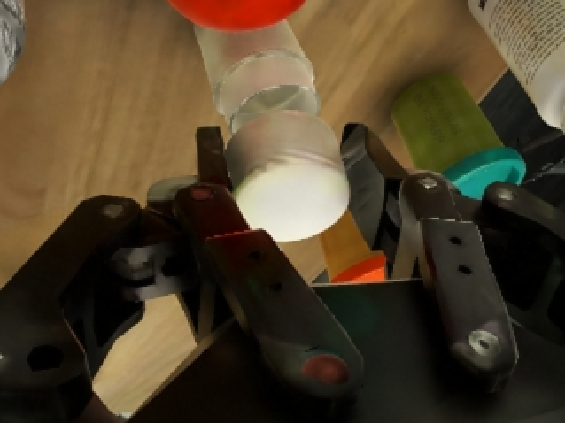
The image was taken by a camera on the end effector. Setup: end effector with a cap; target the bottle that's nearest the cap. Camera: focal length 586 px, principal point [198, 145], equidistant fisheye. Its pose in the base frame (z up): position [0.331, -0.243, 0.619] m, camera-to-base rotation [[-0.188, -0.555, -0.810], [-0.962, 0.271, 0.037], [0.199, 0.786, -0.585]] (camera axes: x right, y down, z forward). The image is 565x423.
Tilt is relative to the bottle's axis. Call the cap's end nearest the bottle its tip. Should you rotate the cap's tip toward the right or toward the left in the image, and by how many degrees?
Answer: Toward the left, 5°

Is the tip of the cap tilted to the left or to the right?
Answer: The tip is tilted to the right.

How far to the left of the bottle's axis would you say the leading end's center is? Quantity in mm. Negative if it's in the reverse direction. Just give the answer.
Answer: +2

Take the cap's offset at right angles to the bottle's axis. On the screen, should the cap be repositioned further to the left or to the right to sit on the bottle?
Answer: It should be repositioned further to the right.

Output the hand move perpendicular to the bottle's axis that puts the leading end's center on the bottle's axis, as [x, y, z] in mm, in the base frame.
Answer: [-3.1, -2.4, 0.0]

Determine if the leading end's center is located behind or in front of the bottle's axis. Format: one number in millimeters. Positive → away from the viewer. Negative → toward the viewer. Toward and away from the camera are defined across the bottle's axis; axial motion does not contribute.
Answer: -3

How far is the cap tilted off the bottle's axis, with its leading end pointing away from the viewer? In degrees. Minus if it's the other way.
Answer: +12

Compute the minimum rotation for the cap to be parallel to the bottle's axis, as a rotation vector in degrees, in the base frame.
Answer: [6, -12, 0]

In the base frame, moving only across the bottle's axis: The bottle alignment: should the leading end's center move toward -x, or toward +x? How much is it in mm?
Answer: 3 mm -x

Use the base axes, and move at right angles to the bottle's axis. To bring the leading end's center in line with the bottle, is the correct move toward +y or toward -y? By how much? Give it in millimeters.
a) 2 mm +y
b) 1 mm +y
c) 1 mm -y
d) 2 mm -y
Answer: d

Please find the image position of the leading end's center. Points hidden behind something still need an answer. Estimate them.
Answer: [280, 154]

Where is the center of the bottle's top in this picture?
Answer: [275, 118]

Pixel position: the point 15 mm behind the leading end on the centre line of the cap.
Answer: [289, 192]

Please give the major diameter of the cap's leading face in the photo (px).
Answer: 114

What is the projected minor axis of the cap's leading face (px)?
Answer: 81

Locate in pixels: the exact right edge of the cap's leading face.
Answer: [336, 137]

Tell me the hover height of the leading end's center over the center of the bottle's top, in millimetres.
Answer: 15

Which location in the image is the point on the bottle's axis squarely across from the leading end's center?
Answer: [289, 157]

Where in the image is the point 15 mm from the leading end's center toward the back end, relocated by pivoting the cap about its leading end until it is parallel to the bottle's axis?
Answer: [295, 197]

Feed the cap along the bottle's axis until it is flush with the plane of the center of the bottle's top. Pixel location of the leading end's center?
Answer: [266, 114]
